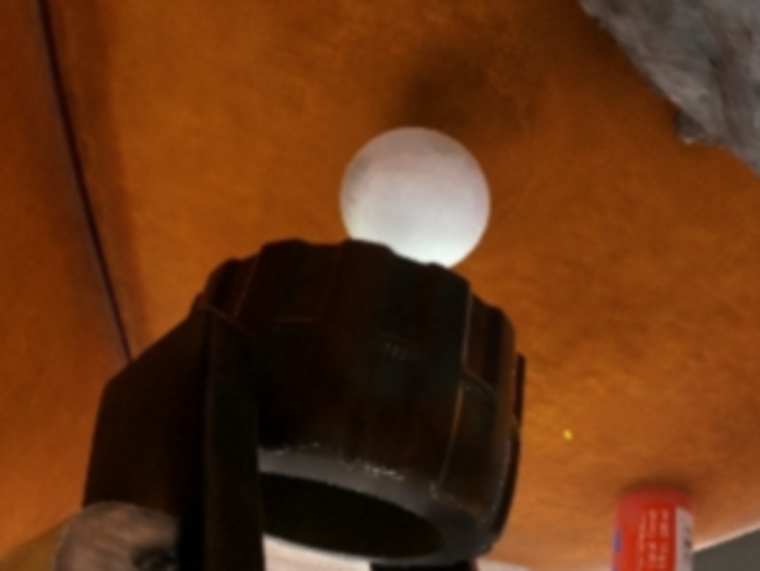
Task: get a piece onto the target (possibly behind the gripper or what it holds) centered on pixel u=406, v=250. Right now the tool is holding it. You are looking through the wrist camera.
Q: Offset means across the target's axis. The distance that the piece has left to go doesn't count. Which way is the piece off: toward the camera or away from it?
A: Toward the camera, 4.6 mm.
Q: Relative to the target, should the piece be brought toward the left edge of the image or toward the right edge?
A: It should be brought toward the right edge.
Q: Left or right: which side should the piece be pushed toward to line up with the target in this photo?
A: right
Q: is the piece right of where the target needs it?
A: no
